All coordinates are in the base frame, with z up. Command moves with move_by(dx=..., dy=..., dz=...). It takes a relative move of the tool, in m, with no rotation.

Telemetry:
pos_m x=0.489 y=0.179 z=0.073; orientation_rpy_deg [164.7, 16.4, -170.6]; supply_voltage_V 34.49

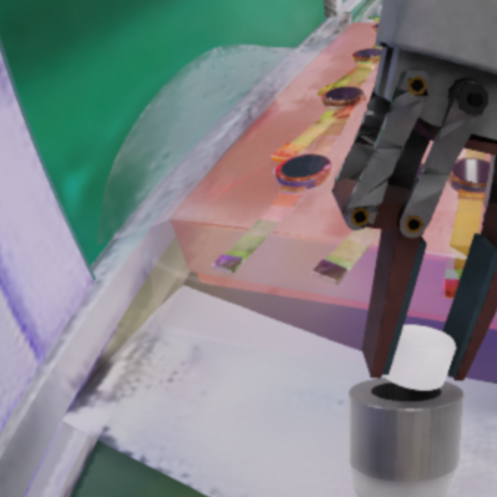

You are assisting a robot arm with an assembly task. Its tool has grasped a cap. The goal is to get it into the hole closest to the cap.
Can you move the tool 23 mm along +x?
move_by(dx=0.023, dy=0.000, dz=0.000)
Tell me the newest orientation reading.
[164.7, 16.4, -170.6]
